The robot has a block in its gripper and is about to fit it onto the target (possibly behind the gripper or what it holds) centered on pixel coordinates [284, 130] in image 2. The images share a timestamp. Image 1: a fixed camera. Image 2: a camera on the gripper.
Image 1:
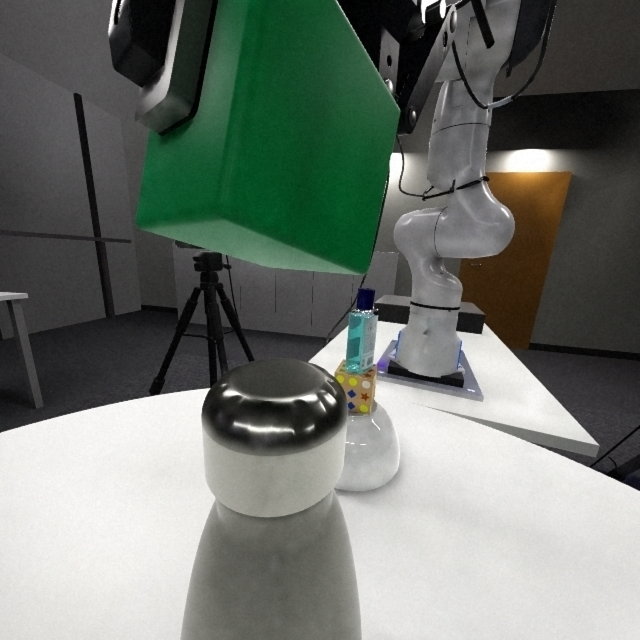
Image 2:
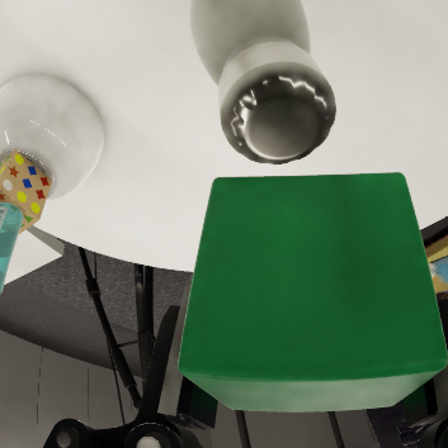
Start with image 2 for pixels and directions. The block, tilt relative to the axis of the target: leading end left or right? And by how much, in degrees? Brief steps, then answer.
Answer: Leading end at x=309, y=230
50 mm back along its center line: x=312, y=399
If it were straight, that would be at x=362, y=391
The difference has a component of 49.2 px left
At about 4.37 px/mm, that's 49.2 / 4.37 = 11.3 mm
Its tail end leans asin(11.3 / 50) = 13° that way, so its leading end points right
Answer: 13 deg right
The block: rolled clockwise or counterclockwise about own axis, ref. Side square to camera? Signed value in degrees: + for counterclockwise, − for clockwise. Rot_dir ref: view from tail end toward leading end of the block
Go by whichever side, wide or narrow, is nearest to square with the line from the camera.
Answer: -1
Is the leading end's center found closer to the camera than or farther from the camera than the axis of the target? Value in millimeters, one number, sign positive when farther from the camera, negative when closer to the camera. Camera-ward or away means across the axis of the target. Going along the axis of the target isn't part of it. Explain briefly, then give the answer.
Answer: Image 2: leading end at x=309, y=230, target at x=284, y=130
Image 1: leading end at x=255, y=253, target at x=278, y=375
Let g be the gap along the axis, d the offset away from image 2's camera, and s the offset to the right in image 2
s ≈ -2.2 mm
In image 2 it looks 30.7 mm out along the axis: 0.63 g + 0.78 d + 0.01 s = 30.7
In image 1 it looks 35.4 mm out along the axis: 0.9 g + 0.28 d - 0.33 s = 35.4
Solving: g = 35.1 mm, d = 11.0 mm
Answer: 11.0
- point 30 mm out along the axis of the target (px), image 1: x=279, y=273
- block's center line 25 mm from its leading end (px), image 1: x=270, y=167
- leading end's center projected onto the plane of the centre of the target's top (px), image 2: x=285, y=155
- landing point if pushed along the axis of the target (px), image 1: x=256, y=363
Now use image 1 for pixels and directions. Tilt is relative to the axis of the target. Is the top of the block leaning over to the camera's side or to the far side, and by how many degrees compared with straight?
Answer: To the far side, 8 degrees.
